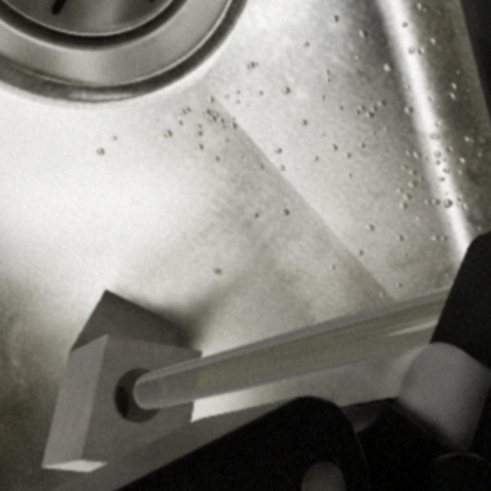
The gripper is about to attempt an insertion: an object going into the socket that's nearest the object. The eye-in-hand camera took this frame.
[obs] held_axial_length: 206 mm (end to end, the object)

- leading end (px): (149, 391)
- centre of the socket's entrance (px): (139, 395)
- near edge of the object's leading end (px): (132, 396)
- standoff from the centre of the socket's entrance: 4.0 mm
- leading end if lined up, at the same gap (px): (143, 393)
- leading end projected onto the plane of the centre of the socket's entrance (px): (144, 392)

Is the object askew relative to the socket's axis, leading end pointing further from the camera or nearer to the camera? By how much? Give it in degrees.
0°

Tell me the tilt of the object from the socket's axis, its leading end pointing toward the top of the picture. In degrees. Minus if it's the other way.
1

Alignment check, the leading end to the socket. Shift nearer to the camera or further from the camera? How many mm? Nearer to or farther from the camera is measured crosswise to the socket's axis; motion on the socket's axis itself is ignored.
nearer, 1.8 mm
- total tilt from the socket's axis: 1°
